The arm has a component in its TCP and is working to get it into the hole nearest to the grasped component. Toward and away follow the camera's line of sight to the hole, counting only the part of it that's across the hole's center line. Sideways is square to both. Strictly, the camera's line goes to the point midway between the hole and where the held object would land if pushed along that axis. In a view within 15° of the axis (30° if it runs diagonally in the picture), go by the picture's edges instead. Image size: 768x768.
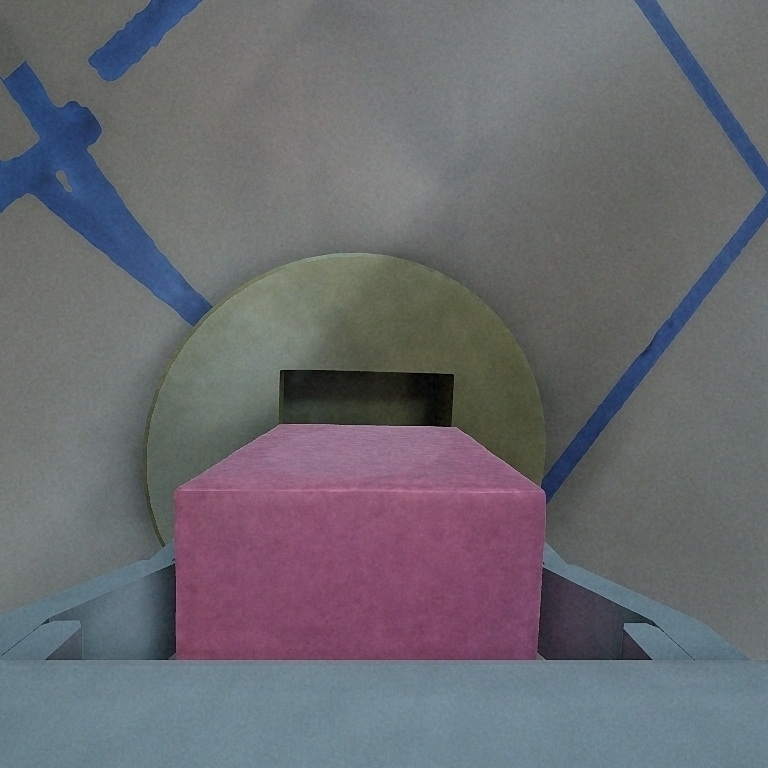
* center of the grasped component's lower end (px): [365, 512]
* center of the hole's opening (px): [368, 458]
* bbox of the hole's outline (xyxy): [275, 368, 454, 550]
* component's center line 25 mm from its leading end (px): [363, 554]
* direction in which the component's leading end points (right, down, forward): [-0.03, -0.05, 1.00]
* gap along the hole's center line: 7.2 mm
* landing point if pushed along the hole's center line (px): [363, 503]
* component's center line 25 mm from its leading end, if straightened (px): [379, 554]
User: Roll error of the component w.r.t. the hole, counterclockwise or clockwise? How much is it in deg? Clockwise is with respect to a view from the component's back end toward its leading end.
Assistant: 0°
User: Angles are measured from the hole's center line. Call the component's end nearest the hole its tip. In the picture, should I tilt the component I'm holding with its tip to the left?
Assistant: Yes
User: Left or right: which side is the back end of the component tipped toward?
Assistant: Left
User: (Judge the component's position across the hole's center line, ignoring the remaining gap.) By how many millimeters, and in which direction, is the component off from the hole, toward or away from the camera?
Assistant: 14.1 mm away from the camera
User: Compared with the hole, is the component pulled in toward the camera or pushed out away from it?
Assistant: Pushed out
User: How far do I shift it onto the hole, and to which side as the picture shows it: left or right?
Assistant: 7.5 mm to the right
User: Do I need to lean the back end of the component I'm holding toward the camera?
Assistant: No.
